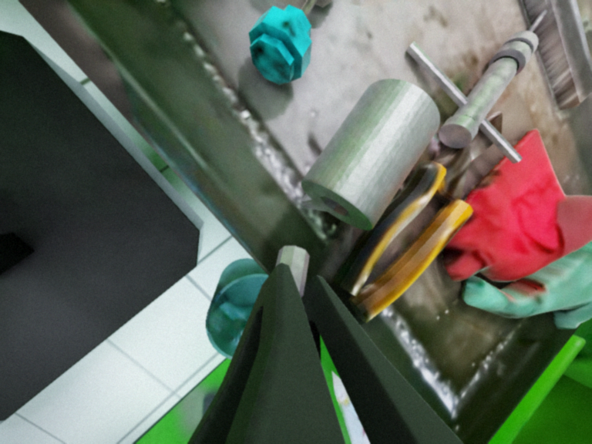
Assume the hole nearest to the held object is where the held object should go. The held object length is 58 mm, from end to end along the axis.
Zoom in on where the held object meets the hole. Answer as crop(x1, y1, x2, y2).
crop(240, 140, 390, 290)
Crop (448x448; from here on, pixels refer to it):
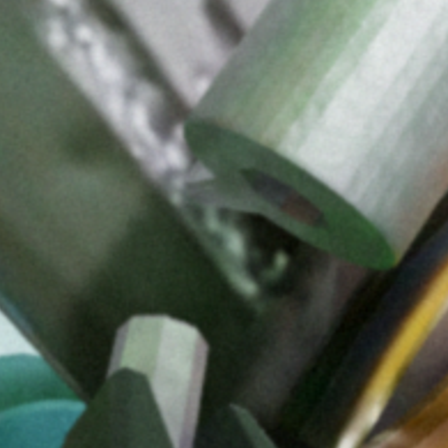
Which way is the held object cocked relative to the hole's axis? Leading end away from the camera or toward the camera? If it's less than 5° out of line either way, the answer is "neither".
away
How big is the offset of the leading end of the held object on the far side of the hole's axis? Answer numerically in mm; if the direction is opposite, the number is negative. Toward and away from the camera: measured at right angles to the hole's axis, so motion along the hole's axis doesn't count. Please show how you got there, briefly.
Leading end at (163, 333), hole at (284, 198)
Gap along the axis ≈ 24.5 mm
Pushed straight in, it lands at (264, 185)
Its miss has a component of 0.4 px toward the camera
Scale that way ≈ 1.75 px/mm
Offset = 0.4 / 1.75 = 0.2 mm
Answer: -0.2
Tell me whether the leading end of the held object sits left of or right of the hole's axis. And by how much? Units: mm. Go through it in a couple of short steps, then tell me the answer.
Leading end at (163, 333), hole at (284, 198)
Gap along the axis ≈ 24.5 mm
Pushed straight in, it lands at (264, 185)
Its miss has a component of 23.8 px left
Scale that way ≈ 7.29 px/mm
Offset = 23.8 / 7.29 = 3.3 mm
Answer: left, 3.3 mm
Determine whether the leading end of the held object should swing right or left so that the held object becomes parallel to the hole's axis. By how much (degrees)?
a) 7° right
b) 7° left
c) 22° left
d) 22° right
d
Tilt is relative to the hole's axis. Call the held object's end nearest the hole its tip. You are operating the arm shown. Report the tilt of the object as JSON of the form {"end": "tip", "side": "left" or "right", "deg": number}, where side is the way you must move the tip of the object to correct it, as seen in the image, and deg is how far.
{"end": "tip", "side": "right", "deg": 22}
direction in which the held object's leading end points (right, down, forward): [0.17, -0.84, 0.51]
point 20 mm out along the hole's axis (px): (202, 319)
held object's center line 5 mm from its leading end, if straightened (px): (142, 364)
